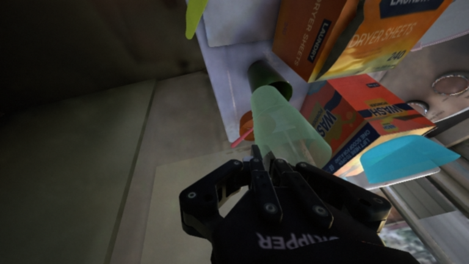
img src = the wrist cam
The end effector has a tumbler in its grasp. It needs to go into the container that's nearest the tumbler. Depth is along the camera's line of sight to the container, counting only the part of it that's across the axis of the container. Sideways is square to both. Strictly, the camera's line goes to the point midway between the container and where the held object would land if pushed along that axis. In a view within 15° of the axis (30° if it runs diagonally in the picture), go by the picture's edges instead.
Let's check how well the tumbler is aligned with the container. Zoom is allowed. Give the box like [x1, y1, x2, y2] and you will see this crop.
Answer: [160, 50, 330, 220]
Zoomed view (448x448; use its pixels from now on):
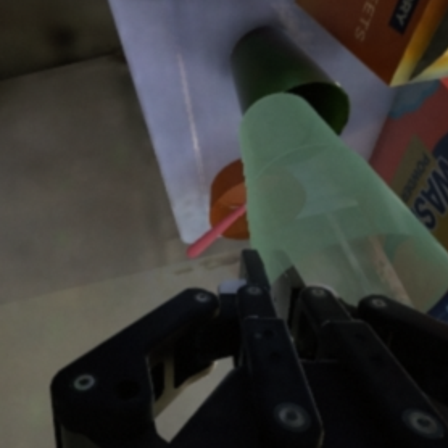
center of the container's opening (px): (299, 127)
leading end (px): (275, 127)
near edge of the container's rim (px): (282, 92)
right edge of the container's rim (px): (348, 100)
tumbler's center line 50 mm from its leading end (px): (293, 168)
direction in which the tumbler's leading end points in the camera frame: [-0.07, -0.67, 0.74]
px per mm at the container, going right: 1.4
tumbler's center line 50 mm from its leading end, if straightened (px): (300, 178)
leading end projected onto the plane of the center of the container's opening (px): (272, 120)
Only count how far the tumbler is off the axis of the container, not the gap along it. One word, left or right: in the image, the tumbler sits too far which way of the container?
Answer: left
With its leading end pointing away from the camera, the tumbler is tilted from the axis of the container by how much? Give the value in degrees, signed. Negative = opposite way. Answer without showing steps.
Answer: 12
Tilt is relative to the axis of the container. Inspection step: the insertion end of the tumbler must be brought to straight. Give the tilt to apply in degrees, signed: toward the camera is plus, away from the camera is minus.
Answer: 12°
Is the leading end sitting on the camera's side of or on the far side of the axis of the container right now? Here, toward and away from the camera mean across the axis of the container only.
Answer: camera's side
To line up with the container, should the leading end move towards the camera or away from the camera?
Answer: away
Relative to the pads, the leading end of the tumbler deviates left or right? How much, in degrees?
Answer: left, 5 degrees
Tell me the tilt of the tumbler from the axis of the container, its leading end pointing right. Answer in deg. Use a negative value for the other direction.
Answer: 0
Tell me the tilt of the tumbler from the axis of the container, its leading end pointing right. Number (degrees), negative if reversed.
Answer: 0
